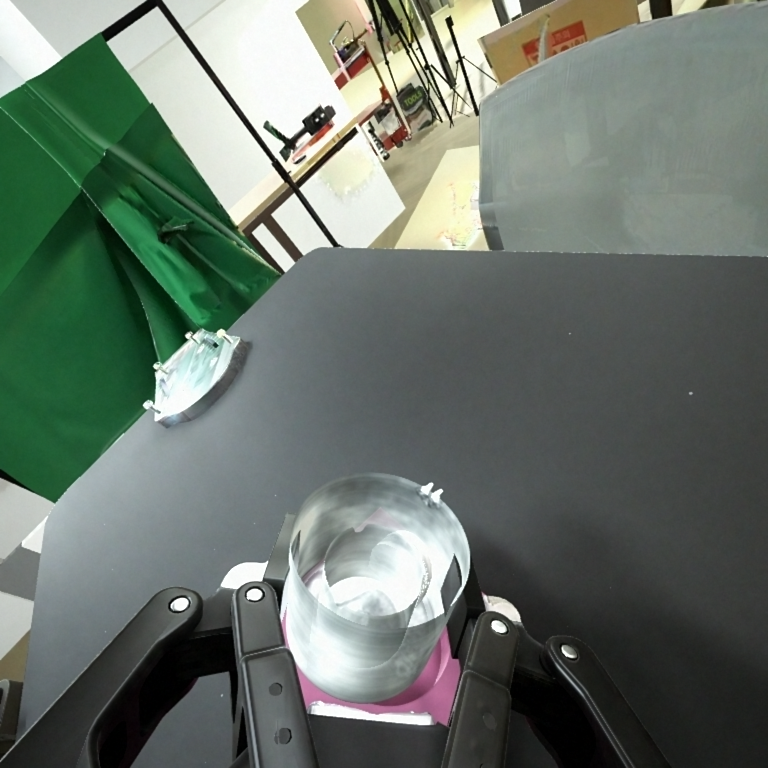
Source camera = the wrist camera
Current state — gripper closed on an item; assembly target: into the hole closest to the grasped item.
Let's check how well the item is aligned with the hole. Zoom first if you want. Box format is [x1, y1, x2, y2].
[140, 358, 550, 768]
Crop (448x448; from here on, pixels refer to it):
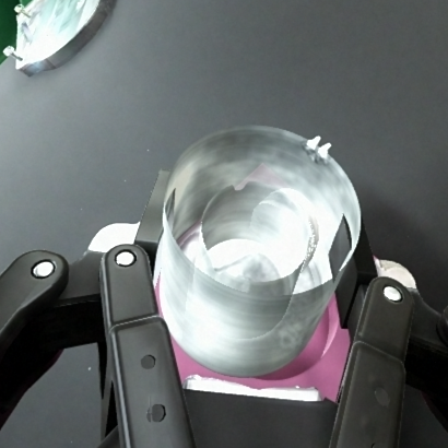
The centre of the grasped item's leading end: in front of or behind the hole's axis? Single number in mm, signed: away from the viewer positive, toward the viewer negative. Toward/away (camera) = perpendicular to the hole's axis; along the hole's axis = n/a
-10.9
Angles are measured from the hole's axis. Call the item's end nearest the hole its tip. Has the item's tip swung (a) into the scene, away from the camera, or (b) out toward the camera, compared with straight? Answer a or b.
b
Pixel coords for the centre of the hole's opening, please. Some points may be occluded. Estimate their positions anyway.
(268, 291)
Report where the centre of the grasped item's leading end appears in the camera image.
(242, 284)
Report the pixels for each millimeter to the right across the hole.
2.5
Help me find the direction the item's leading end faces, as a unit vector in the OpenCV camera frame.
[-0.16, 0.84, 0.52]
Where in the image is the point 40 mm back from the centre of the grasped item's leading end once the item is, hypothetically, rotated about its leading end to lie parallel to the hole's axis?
(256, 229)
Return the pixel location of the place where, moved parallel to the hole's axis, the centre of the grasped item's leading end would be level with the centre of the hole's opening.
(235, 309)
